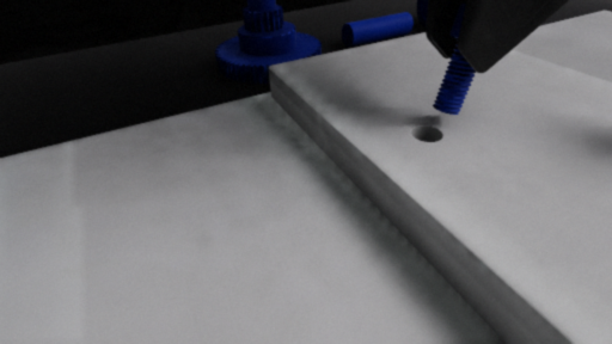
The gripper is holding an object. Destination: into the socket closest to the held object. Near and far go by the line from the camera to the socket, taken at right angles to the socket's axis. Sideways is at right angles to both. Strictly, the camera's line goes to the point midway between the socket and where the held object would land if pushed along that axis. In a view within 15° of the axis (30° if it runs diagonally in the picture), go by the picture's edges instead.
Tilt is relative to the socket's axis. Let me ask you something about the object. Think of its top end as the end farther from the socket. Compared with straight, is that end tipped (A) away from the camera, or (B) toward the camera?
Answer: A

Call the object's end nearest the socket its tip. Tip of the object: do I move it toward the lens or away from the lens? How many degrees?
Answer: Away from the lens, 13°

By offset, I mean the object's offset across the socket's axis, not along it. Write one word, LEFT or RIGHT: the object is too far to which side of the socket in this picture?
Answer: RIGHT

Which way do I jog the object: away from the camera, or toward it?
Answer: toward

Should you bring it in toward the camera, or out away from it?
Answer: In toward the camera

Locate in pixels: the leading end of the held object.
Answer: [445, 110]

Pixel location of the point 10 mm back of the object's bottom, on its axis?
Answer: [458, 77]

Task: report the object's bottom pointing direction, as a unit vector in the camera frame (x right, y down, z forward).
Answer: [-0.16, 0.86, 0.49]

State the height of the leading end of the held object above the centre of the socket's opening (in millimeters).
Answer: 4.5 mm

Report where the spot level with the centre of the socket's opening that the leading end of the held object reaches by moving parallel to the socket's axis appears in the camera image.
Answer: [442, 122]

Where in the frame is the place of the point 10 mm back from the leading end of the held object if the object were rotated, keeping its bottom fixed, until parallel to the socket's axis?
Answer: [454, 79]

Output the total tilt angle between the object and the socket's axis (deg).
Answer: 14 deg
